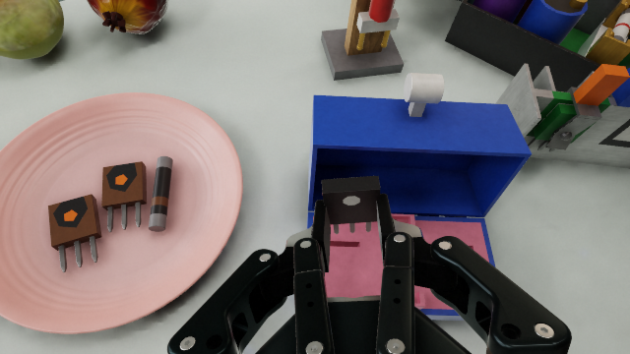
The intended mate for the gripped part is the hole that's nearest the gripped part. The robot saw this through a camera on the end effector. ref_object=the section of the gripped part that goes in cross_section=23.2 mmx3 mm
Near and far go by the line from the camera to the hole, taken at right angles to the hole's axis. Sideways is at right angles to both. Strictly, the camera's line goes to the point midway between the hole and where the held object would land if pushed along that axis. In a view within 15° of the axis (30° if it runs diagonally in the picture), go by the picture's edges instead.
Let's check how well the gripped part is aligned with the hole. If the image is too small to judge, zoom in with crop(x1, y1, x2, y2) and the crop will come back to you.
crop(290, 170, 400, 280)
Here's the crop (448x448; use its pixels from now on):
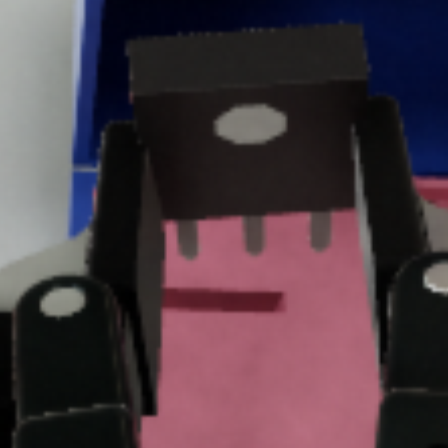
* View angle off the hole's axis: 20 degrees
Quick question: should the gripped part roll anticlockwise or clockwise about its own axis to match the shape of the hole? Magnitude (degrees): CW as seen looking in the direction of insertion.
2 degrees clockwise
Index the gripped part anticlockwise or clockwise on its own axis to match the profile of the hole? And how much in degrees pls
2 degrees clockwise
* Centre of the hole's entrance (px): (215, 300)
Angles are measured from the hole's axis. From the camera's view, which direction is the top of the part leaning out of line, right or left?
Left
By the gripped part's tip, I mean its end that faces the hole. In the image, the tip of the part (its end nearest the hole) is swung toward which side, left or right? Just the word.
right
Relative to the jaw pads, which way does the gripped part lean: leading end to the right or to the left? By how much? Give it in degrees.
3 degrees left
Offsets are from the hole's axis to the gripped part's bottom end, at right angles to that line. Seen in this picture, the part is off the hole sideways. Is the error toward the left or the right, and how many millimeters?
Toward the right, 3.3 mm
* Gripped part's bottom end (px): (254, 253)
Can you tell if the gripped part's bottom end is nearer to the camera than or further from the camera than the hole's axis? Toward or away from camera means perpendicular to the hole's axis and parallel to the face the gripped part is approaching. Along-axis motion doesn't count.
Nearer
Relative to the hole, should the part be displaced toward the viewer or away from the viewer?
Away from the viewer
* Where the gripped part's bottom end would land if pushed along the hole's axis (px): (226, 323)
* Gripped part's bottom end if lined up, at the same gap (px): (241, 228)
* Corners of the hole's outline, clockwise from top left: (144, 286), (284, 291), (285, 314), (144, 309)
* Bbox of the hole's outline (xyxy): [144, 286, 285, 314]
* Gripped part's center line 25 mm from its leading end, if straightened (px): (280, 191)
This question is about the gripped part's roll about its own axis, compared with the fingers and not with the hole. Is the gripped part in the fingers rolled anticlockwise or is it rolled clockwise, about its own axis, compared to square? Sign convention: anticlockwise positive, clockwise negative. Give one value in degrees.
1
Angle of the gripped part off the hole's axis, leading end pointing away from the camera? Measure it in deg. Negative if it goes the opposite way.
-3
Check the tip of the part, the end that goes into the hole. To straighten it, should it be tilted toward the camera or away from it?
Away from it
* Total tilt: 11 degrees
